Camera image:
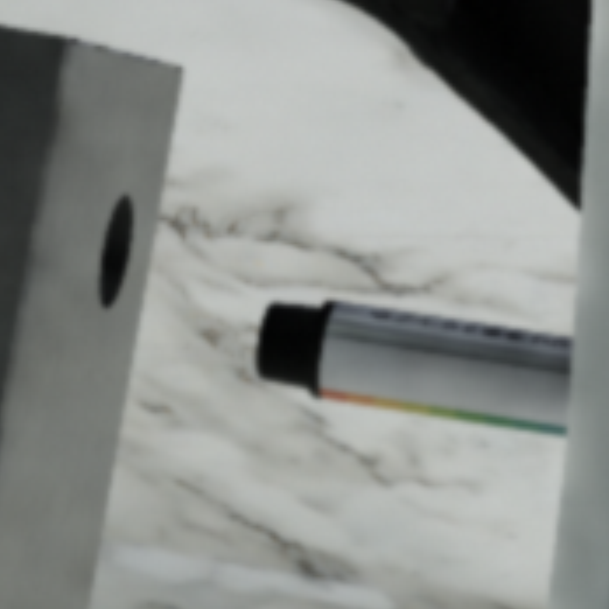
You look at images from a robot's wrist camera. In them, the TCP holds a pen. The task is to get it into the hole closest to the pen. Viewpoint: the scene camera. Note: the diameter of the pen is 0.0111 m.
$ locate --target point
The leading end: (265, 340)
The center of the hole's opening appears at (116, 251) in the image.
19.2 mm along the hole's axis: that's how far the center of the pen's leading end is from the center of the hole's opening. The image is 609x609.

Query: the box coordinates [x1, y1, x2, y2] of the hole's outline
[99, 194, 132, 308]
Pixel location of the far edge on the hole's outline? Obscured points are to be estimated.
(129, 254)
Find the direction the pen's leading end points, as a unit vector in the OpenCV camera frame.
[-0.96, -0.15, 0.25]
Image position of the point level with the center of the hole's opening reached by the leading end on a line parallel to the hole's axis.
(99, 310)
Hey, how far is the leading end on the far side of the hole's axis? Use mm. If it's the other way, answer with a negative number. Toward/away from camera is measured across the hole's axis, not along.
-3
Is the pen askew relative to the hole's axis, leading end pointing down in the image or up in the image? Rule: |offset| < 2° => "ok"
ok
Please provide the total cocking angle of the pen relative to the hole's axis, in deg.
1.5°
